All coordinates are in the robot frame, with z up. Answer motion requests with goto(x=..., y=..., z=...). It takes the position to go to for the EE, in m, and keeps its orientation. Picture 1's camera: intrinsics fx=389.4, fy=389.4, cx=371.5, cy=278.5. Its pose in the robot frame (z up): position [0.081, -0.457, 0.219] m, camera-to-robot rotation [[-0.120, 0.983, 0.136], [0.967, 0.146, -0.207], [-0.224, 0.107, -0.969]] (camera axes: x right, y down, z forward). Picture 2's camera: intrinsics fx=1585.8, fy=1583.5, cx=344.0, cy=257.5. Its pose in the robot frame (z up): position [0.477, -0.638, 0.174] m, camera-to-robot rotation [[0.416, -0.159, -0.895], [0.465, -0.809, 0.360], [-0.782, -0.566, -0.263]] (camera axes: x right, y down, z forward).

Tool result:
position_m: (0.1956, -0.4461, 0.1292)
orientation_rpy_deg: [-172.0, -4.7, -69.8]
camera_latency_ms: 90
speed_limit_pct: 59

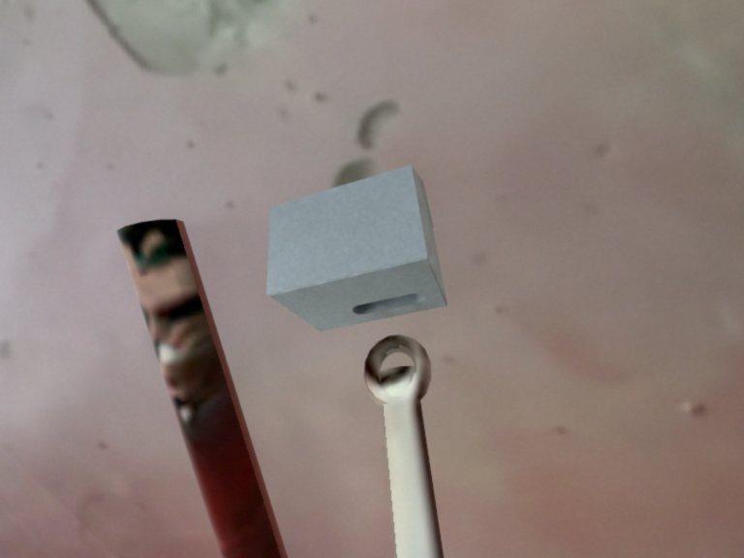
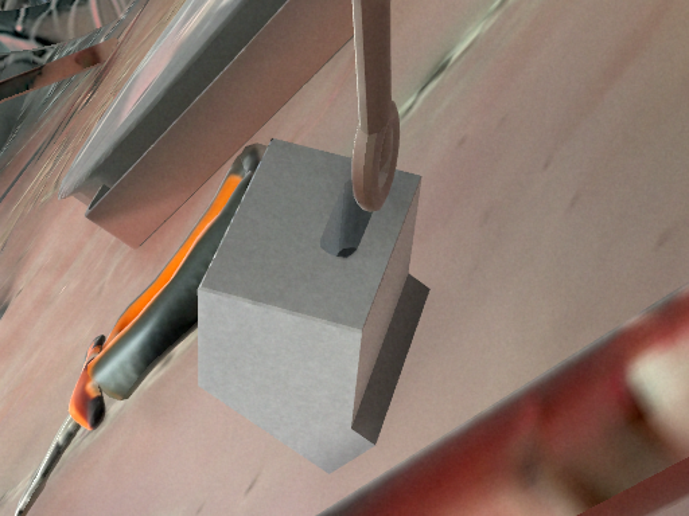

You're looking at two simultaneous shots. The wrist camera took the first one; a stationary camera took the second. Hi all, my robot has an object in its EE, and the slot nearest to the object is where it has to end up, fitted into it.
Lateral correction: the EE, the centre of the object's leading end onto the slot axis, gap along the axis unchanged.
goto(x=0.1915, y=-0.4458, z=0.1352)

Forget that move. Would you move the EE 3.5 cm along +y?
goto(x=0.1956, y=-0.4111, z=0.1292)
